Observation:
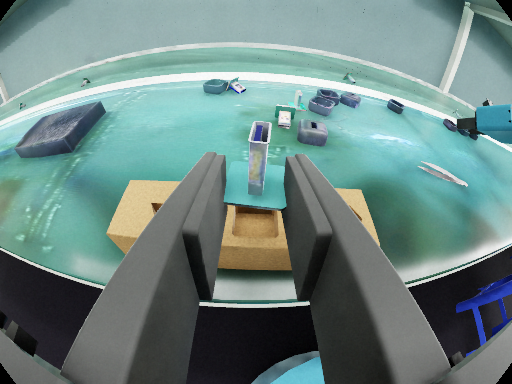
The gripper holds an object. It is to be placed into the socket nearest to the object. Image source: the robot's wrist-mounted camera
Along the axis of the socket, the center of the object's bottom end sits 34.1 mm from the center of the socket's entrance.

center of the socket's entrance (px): [255, 217]
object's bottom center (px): [255, 187]
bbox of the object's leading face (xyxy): [219, 165, 285, 214]
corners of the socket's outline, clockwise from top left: [235, 198], [276, 200], [278, 237], [231, 236]
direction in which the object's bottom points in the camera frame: [-0.05, 0.71, 0.70]
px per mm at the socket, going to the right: 1.9
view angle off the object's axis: 47°
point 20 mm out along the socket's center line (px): [257, 191]
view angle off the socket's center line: 34°
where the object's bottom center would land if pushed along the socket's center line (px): [252, 234]
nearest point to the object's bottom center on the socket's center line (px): [259, 168]
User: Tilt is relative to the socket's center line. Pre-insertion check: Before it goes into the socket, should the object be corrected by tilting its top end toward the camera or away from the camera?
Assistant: Its top end should be tilted 4° toward the camera.
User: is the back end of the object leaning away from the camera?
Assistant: yes
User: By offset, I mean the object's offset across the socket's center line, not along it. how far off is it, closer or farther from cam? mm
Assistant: closer, 10.3 mm
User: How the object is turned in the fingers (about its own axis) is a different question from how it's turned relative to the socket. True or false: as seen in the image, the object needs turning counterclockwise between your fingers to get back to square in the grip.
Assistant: True
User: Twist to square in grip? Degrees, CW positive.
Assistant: -6°
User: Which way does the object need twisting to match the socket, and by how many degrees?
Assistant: Counterclockwise, 6°
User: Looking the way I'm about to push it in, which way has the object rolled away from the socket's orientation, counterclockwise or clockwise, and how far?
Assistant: Clockwise, 6°.
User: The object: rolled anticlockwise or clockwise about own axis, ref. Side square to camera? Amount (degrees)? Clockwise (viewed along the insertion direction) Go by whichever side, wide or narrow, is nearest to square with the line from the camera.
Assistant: 3° clockwise
